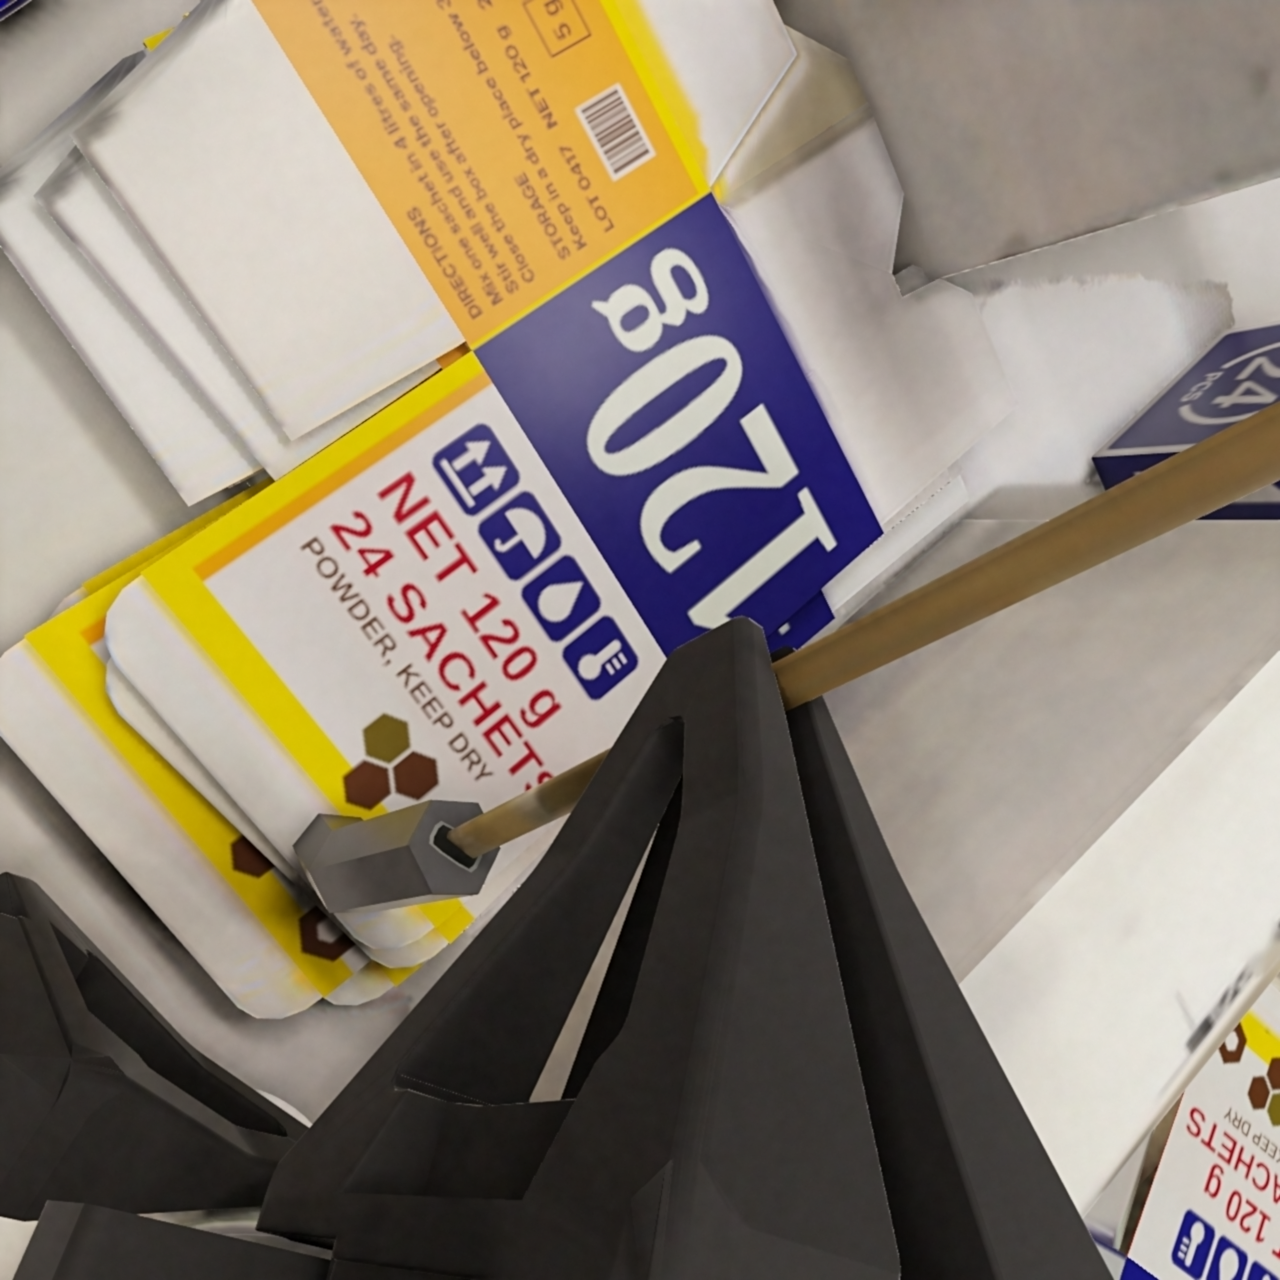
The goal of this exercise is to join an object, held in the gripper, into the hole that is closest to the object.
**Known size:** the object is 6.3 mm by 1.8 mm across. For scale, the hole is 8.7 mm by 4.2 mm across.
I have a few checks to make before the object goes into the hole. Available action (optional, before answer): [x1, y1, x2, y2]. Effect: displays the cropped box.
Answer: [410, 760, 560, 910]
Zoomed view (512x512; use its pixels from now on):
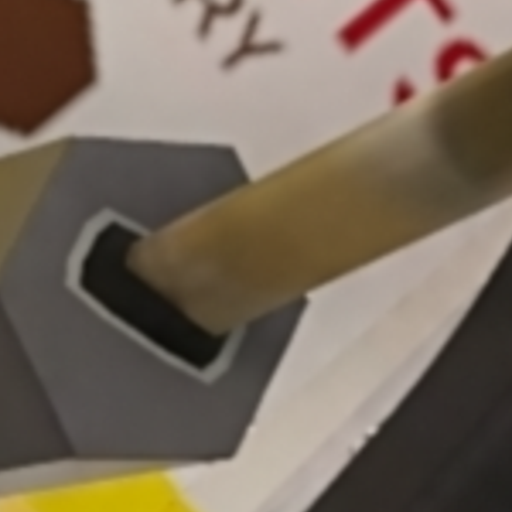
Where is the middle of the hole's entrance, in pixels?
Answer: (158, 296)
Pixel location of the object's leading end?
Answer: (178, 288)
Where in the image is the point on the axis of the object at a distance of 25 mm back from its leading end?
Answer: (474, 142)
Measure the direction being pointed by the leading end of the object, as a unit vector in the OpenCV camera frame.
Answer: [-0.63, 0.39, 0.67]
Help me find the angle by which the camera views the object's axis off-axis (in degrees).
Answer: 34 degrees
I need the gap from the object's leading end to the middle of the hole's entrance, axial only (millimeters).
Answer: 1 mm
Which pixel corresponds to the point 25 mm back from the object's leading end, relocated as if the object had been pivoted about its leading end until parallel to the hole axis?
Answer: (476, 216)
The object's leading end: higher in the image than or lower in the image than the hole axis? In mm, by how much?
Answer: 0 mm
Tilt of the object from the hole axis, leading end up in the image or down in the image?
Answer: Down
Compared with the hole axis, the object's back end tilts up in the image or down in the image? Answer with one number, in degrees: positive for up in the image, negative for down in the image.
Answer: +7
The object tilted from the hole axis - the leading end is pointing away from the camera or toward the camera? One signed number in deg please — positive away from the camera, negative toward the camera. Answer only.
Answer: -2
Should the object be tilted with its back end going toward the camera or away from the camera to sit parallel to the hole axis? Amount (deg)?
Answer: Toward, 2 degrees
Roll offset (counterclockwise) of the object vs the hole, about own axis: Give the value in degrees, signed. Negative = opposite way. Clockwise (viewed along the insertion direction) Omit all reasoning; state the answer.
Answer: -5
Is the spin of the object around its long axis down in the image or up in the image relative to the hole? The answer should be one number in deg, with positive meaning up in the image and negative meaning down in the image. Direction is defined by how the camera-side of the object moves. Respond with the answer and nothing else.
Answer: +5
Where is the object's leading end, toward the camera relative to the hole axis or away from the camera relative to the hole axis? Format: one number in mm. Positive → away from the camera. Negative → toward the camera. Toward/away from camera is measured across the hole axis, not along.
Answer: +1
